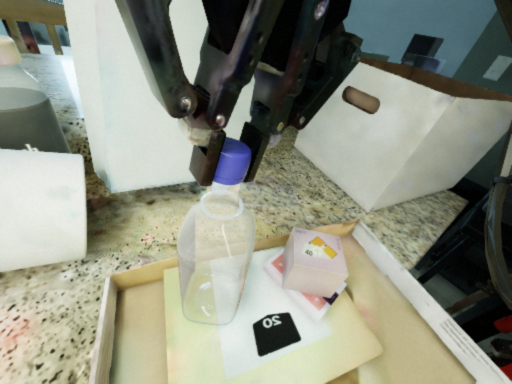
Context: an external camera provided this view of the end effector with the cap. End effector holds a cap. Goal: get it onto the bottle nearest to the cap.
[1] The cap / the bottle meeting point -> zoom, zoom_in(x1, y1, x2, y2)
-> zoom_in(170, 130, 270, 230)
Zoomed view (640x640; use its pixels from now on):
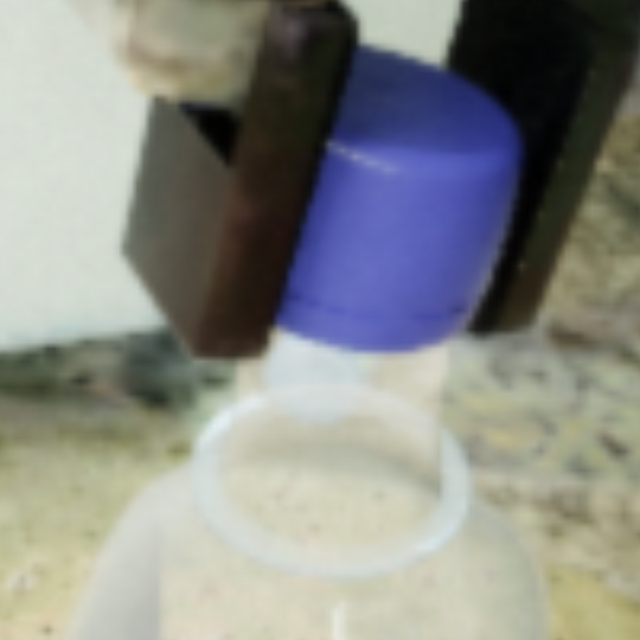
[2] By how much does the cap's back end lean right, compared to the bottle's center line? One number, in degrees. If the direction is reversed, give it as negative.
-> 8
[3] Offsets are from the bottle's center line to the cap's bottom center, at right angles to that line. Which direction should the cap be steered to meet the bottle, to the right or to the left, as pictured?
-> It should be steered to the right.
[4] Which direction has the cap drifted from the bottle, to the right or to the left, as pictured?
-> It has drifted to the left.
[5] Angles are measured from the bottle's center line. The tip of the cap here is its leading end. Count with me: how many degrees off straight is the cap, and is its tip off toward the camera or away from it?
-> 6 degrees, toward the camera.
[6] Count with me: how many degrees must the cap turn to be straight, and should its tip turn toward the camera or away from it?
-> 6 degrees, away from the camera.
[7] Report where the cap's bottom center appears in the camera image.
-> (340, 280)
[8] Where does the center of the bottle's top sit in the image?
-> (345, 350)
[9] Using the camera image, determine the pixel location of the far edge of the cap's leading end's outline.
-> (345, 219)
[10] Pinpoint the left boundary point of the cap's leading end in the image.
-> (203, 248)
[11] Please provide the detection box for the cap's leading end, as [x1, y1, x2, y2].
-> [202, 212, 471, 357]
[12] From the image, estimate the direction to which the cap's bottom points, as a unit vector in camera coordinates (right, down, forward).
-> [-0.30, 0.81, 0.51]
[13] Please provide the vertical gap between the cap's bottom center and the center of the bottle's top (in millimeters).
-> 8.4
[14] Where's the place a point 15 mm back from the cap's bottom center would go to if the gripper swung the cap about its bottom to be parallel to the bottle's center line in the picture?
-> (352, 158)
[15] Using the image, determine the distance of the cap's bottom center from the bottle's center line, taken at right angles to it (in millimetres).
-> 1.8
